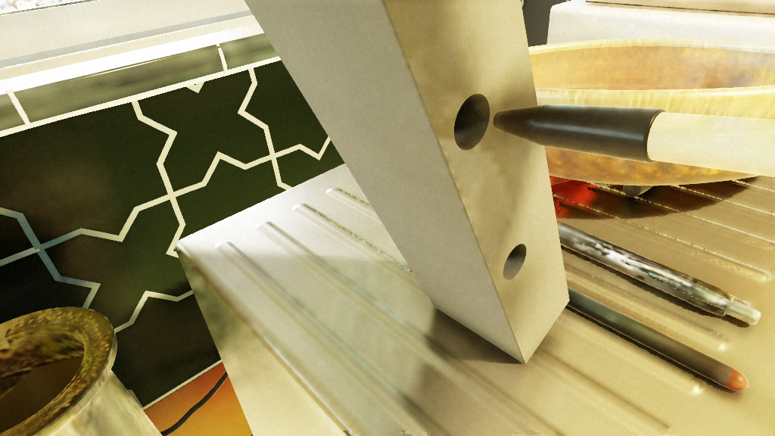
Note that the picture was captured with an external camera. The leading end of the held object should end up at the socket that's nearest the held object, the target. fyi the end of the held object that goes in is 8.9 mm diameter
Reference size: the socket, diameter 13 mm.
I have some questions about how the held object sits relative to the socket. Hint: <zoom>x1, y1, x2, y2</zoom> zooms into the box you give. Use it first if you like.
<zoom>430, 0, 680, 250</zoom>
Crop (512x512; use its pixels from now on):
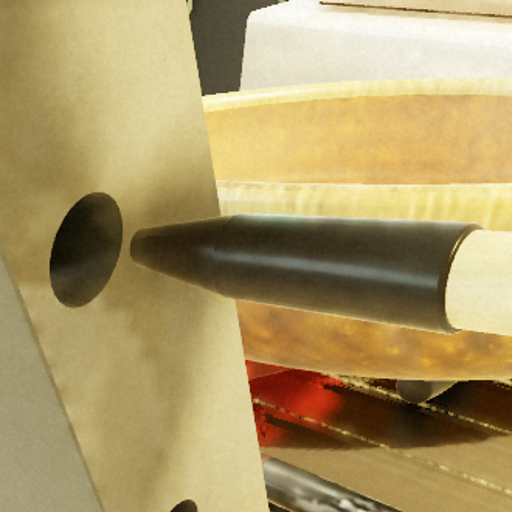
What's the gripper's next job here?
Tilt the held object's tail end 7° toward the bottom of the picture and 7° away from the viewer, pivoting on its leading end. Shift the held object 1.9 mm toward the bottom of the picture and 2.0 mm toward the viewer. Then guide it straight in.
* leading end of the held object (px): (139, 246)
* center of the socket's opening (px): (87, 251)
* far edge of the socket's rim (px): (118, 258)
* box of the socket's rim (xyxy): [49, 191, 122, 307]
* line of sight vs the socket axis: 55°
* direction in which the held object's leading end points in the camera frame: [-0.62, -0.24, 0.75]
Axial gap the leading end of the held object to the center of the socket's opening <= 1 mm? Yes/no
no
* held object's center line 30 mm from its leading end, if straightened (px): (421, 319)
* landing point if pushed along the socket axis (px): (101, 236)
